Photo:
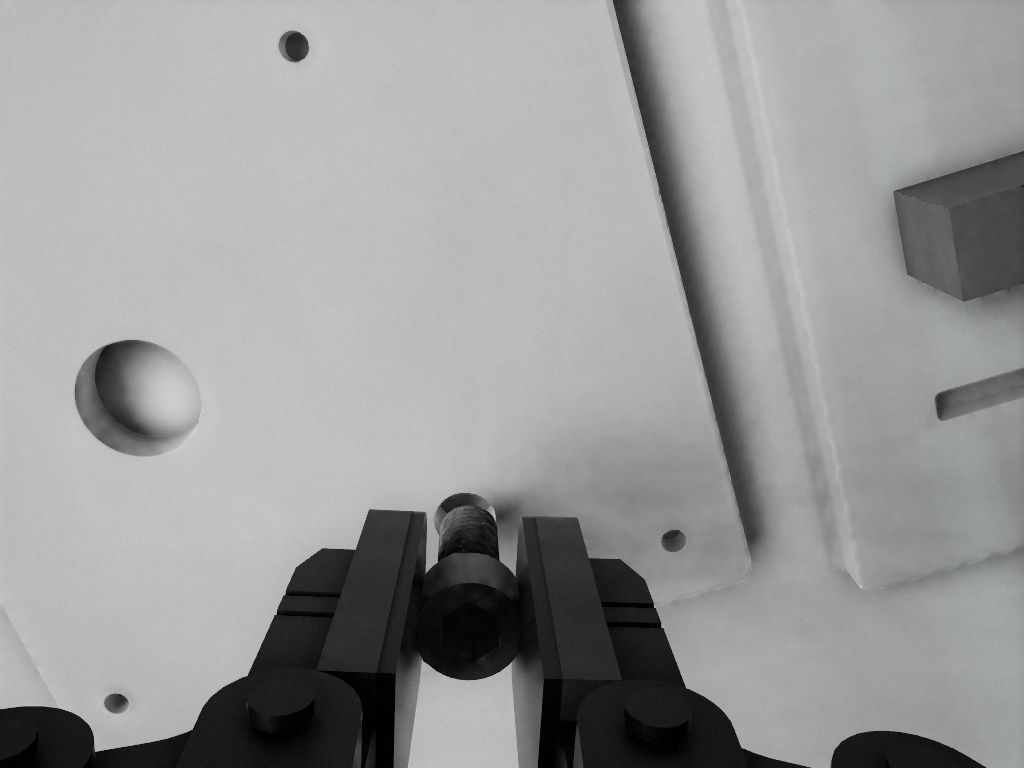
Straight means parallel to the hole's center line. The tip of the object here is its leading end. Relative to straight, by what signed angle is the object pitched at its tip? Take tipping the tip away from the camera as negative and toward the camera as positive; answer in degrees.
-3°
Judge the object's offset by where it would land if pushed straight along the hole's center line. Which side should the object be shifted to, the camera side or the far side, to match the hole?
The far side, 1.5 mm.
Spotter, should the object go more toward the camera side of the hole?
No
